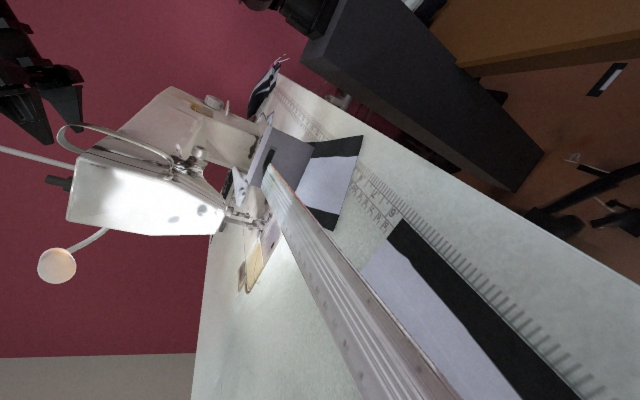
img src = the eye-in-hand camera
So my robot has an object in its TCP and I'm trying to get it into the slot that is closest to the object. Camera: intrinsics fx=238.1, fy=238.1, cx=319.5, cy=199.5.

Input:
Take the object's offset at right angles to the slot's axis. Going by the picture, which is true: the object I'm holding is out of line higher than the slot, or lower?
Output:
lower
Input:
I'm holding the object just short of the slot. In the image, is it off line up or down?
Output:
down
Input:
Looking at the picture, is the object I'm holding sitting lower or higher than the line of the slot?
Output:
lower
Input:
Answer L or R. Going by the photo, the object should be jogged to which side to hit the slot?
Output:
R
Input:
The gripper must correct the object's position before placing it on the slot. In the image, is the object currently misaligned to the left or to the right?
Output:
To the left
